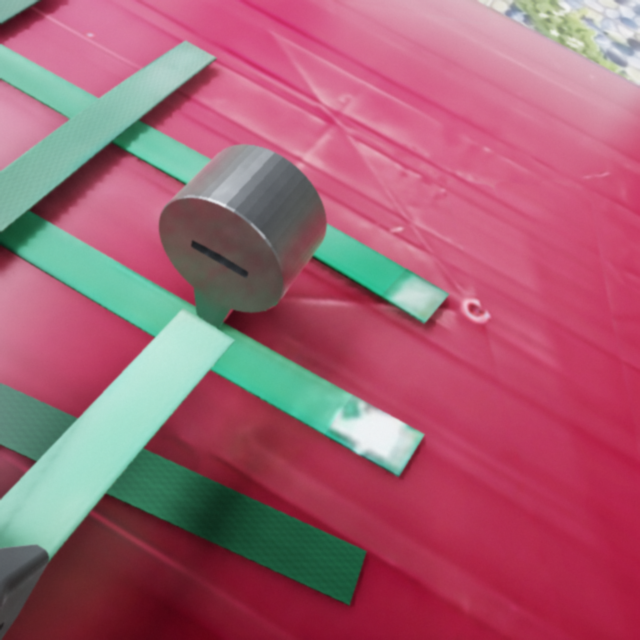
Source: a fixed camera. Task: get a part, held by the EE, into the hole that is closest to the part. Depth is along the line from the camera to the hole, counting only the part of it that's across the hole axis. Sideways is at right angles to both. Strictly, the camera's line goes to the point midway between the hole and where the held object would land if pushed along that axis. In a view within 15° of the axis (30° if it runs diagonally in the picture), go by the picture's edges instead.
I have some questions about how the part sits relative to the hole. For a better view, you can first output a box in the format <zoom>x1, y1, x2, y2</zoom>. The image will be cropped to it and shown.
<zoom>50, 180, 360, 490</zoom>
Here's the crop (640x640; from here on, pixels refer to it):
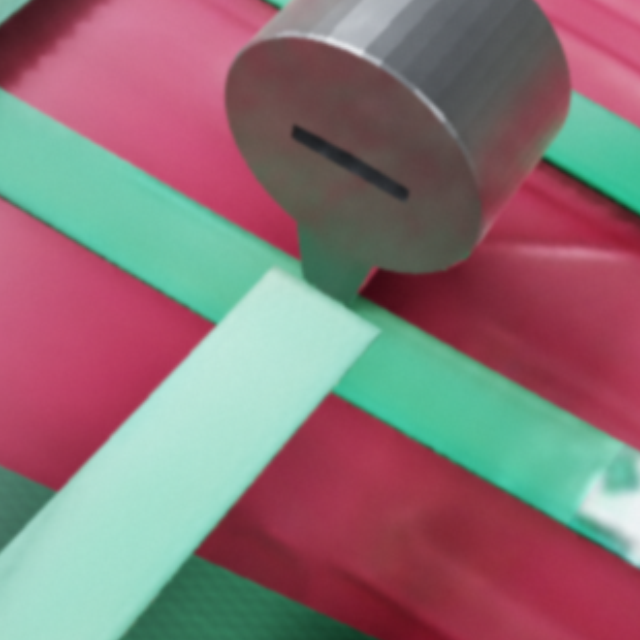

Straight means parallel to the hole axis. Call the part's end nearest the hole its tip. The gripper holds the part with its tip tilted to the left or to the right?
The tip is tilted to the right.

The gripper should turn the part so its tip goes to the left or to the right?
So the tip goes to the left.

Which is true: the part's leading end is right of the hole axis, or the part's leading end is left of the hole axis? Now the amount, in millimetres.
right, 9.0 mm

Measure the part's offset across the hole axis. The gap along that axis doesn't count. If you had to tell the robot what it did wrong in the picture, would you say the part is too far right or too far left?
I'd say it's too far right.

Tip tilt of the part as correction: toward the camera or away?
As correction, the tip should be tilted 4° toward the camera.

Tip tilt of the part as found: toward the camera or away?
As found, the tip is tilted 4° away from the camera.

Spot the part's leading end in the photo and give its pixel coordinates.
[327, 298]

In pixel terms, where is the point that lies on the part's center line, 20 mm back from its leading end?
[232, 404]

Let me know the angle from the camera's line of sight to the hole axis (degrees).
54 deg

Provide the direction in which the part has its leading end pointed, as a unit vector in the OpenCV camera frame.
[0.44, -0.61, 0.66]

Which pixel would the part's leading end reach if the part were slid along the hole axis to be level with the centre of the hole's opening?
[415, 189]

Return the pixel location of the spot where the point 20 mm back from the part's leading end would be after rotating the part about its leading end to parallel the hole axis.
[235, 414]
